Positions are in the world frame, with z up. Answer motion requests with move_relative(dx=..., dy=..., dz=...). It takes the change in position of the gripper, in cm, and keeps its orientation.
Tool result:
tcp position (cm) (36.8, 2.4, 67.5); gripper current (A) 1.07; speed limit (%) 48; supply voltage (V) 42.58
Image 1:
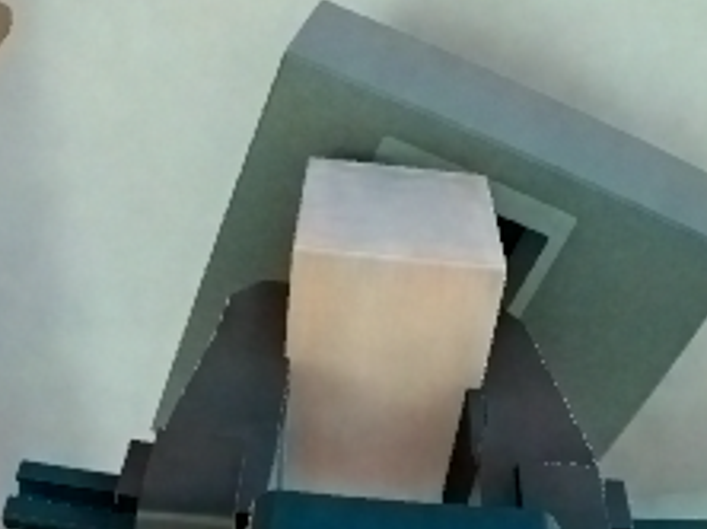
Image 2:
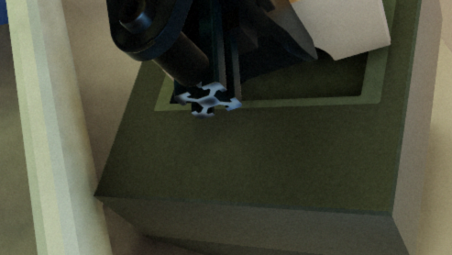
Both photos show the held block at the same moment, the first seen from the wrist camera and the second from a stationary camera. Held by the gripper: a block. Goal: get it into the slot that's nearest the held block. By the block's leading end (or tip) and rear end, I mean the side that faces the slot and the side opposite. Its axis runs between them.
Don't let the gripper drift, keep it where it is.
move_relative(dx=0.0, dy=0.0, dz=0.0)
